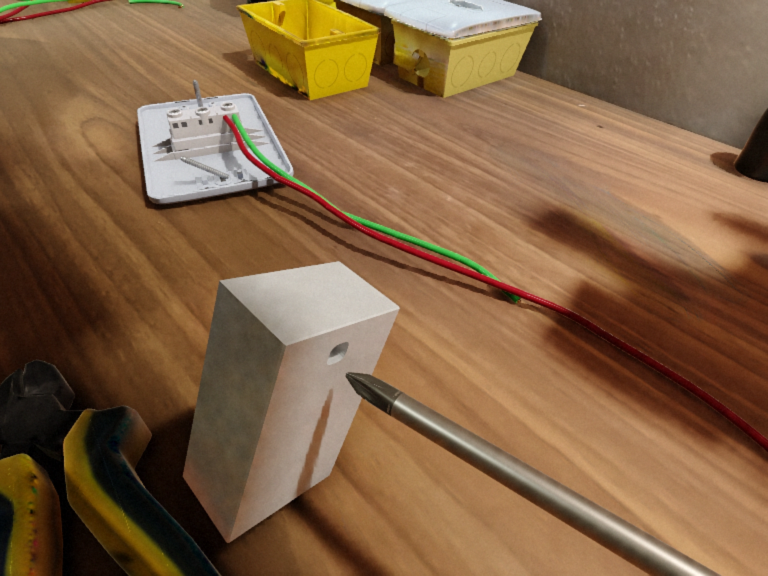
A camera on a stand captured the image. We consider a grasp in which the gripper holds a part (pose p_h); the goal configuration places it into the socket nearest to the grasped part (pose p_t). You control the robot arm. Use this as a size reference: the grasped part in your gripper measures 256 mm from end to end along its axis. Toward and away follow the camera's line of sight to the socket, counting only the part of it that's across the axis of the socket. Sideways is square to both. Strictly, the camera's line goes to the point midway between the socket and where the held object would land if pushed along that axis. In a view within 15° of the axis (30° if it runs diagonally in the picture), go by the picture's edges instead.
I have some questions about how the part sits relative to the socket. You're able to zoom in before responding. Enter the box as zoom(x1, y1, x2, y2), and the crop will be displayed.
zoom(310, 310, 460, 460)
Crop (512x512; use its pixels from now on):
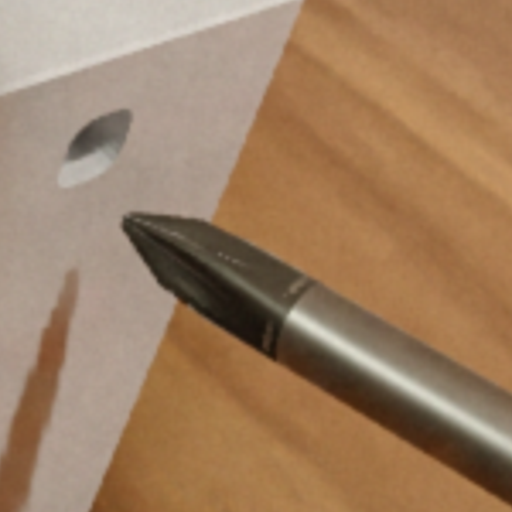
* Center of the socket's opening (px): [95, 148]
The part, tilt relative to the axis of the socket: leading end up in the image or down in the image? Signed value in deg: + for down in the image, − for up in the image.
11
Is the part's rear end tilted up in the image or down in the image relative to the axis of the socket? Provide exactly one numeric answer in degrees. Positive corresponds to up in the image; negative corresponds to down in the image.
11
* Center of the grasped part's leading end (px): [125, 219]
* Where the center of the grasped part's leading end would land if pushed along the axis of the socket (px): [96, 192]
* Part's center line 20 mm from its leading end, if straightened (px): [332, 412]
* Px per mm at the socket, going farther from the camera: 6.7
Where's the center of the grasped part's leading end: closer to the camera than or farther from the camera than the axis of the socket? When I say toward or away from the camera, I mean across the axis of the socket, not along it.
Farther
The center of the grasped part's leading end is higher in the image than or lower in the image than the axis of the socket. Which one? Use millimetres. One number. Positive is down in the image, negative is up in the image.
2.2
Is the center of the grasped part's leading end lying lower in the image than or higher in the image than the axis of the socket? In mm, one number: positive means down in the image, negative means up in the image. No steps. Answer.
2.2
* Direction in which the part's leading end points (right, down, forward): [-0.81, -0.37, 0.46]
